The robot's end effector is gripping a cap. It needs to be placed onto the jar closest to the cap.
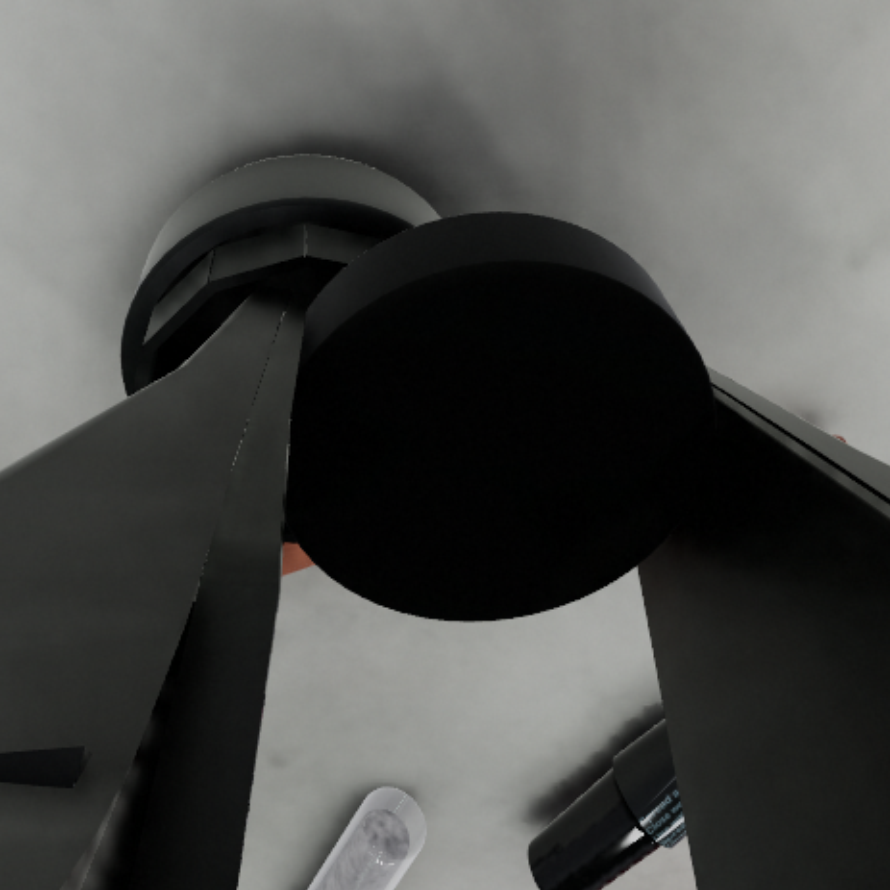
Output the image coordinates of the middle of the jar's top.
x=312, y=413
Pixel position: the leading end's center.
x=486, y=392
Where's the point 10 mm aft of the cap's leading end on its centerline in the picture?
x=498, y=447
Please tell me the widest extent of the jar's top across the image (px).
349 px
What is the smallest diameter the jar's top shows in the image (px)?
282 px
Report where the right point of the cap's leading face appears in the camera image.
x=680, y=362
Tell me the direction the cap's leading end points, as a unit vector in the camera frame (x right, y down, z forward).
[-0.14, -0.44, 0.89]
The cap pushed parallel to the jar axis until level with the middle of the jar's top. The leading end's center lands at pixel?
x=480, y=373
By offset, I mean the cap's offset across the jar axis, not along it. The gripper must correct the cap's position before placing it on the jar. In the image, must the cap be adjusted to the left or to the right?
To the left
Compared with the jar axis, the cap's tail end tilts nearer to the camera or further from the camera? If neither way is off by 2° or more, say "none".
none
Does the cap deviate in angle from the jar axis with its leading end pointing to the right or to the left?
Right
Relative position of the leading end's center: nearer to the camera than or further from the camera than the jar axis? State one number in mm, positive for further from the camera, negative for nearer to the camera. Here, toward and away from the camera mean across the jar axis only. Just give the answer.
-1
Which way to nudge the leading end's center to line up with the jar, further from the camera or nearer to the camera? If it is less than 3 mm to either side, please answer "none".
none
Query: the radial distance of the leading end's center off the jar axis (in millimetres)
21 mm
